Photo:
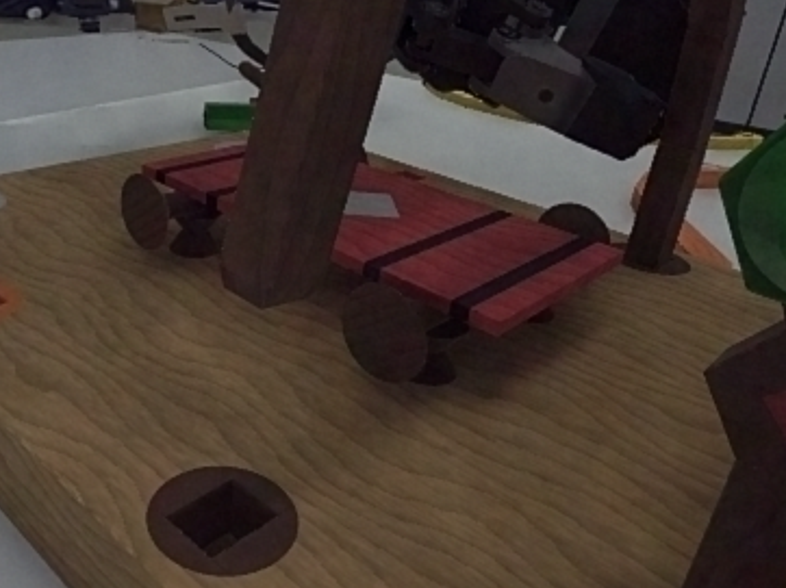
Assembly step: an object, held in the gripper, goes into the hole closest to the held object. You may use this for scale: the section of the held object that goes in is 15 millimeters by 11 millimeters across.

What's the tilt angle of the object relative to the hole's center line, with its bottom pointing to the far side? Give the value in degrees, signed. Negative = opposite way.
-4

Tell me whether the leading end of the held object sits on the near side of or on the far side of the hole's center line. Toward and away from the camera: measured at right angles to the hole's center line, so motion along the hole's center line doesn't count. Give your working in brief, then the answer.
Bottom at (266, 293), hole at (222, 516)
Gap along the axis ≈ 44.0 mm
Pushed straight in, it lands at (248, 499)
Its miss has a component of 18.7 px to the far side
Scale that way ≈ 3.8 px/mm
Offset = 18.7 / 3.8 = 4.9 mm
So: far side

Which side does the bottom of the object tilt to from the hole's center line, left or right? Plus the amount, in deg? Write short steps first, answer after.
Bottom at (266, 293)
30 mm back along its center line: (313, 116)
If it were straight, that would be at (282, 114)
The difference has a component of 31.0 px right
At about 6.67 px/mm, that's 31.0 / 6.67 = 4.6 mm
Its top leans asin(4.6 / 30) = 9° that way, so its bottom points left
So: left, 9°

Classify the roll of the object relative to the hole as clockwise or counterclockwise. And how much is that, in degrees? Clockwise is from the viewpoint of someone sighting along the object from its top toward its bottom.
counterclockwise, 4°

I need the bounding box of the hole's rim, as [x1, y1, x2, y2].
[168, 480, 276, 556]

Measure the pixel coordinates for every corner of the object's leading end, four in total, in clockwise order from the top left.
(218, 287), (271, 276), (313, 299), (261, 312)

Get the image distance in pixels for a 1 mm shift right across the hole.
5.4

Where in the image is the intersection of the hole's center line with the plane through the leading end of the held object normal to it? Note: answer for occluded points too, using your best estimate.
(238, 305)
